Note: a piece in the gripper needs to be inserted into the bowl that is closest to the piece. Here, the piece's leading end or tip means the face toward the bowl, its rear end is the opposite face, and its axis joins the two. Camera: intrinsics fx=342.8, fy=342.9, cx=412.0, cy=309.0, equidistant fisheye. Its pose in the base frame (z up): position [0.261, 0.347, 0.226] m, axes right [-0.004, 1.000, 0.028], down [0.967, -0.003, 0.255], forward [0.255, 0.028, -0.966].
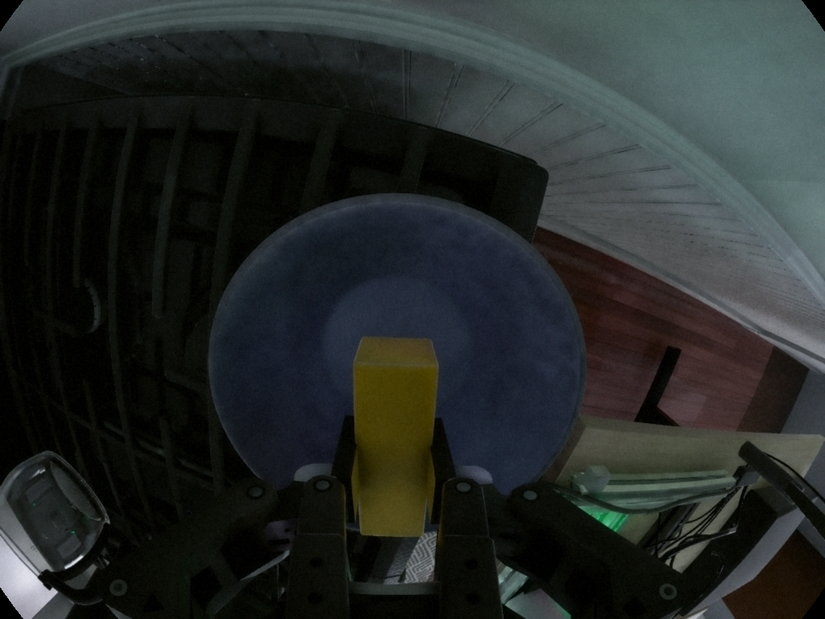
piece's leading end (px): (394, 428)
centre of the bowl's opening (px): (394, 408)
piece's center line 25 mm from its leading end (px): (392, 464)
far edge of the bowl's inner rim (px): (391, 532)
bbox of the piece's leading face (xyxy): [361, 335, 431, 496]
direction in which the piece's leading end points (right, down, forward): [-0.03, -0.23, 0.97]
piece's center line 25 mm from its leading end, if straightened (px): (392, 466)
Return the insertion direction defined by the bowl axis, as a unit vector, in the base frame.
[0.00, 0.00, -1.00]
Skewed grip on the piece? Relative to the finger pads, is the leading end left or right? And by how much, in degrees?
right, 1°
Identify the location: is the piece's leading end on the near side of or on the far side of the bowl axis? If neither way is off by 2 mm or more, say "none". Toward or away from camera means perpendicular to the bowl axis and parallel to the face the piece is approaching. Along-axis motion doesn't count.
far side
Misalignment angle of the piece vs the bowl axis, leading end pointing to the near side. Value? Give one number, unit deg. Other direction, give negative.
-1
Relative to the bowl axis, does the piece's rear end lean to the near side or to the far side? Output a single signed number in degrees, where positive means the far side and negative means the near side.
-1
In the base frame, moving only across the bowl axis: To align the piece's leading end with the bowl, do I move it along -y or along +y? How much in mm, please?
0 mm
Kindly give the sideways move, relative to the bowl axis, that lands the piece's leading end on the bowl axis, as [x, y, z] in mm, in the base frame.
[-8.6, 0.4, 0.0]
